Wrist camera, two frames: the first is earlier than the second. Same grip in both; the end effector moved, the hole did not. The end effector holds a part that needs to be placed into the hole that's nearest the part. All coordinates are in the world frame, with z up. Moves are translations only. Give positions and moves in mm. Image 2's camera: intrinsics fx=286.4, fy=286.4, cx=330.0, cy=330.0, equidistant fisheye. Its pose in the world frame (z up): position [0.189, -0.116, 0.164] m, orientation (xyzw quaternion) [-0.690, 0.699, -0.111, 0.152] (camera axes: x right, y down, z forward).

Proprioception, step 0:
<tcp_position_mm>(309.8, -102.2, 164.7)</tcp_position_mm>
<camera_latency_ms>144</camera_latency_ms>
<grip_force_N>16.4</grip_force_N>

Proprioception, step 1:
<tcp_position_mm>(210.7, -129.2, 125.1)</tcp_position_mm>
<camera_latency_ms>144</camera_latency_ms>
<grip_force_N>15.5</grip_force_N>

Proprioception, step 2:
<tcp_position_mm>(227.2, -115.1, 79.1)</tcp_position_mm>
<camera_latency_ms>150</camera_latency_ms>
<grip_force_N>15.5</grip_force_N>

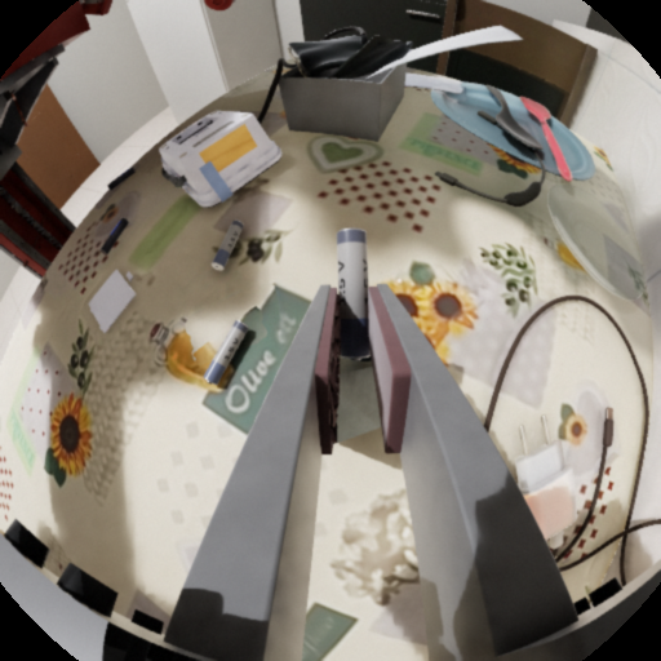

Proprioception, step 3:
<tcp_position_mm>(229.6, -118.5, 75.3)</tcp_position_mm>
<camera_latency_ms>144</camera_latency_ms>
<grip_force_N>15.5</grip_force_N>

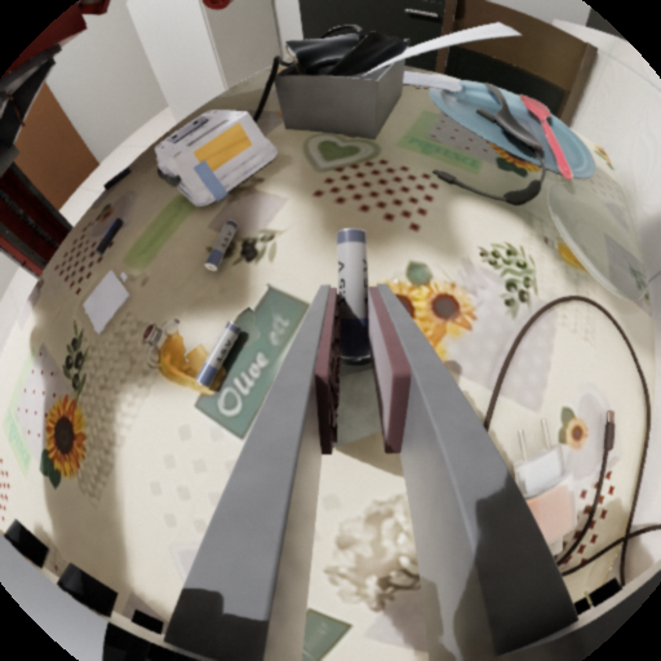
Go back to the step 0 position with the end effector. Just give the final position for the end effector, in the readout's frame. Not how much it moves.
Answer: (309.8, -102.2, 164.7)
